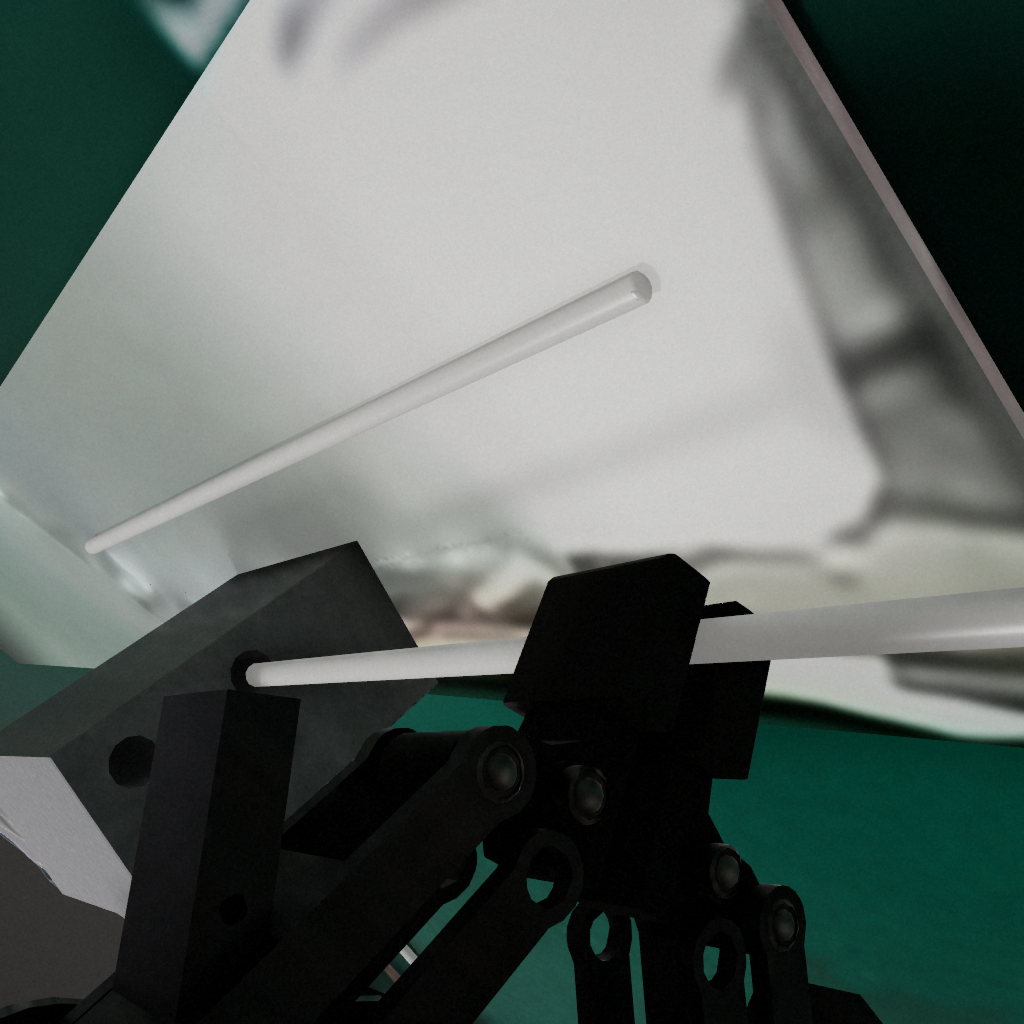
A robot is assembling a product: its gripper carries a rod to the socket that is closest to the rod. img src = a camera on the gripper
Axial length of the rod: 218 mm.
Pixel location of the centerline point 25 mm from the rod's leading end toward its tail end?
[312, 670]
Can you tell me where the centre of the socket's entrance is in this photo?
[252, 673]
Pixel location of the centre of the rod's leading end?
[255, 675]
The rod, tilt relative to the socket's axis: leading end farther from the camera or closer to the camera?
Farther
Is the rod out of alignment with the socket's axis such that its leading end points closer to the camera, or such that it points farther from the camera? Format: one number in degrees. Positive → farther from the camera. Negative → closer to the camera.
4
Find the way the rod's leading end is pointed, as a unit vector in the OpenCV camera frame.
[-0.61, 0.16, 0.78]
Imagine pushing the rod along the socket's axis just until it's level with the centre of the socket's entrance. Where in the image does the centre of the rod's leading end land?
[251, 675]
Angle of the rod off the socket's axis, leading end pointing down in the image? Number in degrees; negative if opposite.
-1
